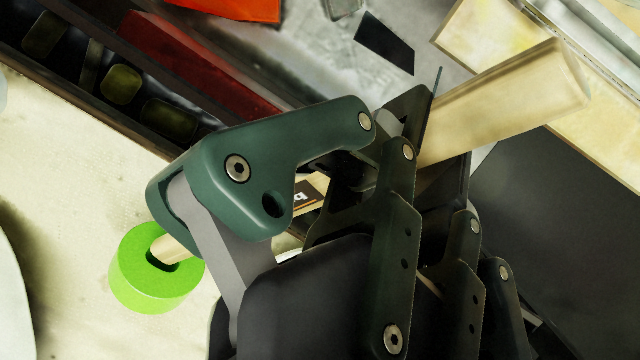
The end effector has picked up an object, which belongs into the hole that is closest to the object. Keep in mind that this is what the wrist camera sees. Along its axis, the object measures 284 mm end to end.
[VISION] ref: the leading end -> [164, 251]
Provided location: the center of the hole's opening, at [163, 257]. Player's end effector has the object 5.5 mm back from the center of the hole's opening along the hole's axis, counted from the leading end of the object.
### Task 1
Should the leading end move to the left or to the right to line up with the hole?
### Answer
right
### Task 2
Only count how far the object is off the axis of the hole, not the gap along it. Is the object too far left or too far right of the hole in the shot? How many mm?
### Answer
Left, 2.0 mm
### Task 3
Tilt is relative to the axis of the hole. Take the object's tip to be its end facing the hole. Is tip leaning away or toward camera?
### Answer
away
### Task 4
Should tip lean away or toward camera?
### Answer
toward
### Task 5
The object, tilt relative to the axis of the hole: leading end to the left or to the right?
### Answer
left
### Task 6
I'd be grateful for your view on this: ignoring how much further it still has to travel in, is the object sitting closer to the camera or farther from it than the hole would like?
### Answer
farther
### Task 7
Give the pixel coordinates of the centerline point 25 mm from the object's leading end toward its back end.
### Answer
[180, 244]
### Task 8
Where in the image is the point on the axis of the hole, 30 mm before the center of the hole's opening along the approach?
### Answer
[176, 238]
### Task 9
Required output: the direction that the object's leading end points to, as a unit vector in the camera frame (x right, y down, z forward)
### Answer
[-0.67, 0.30, 0.68]
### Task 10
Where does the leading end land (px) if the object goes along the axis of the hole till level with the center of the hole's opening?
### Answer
[162, 254]
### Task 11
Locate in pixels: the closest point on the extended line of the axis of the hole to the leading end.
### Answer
[166, 254]
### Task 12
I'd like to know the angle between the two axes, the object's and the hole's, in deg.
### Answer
18
